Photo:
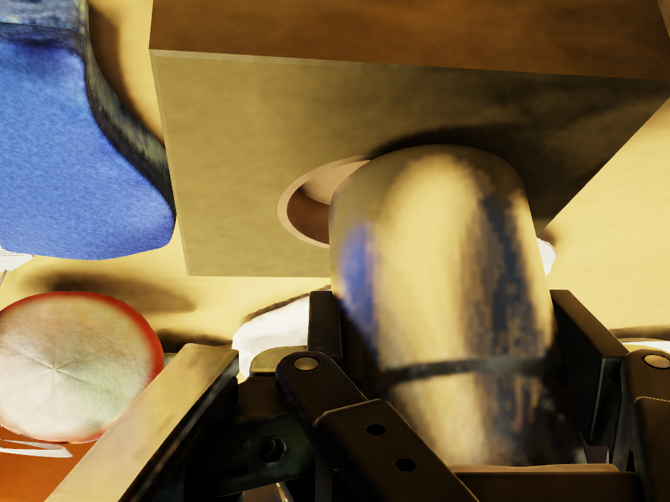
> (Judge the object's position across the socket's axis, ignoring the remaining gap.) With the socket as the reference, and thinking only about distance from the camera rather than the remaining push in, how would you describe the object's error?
Closer to the camera than the target
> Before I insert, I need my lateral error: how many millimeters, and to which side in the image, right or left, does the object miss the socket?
13 mm, right
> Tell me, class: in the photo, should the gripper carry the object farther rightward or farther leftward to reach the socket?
It should carry it farther leftward.
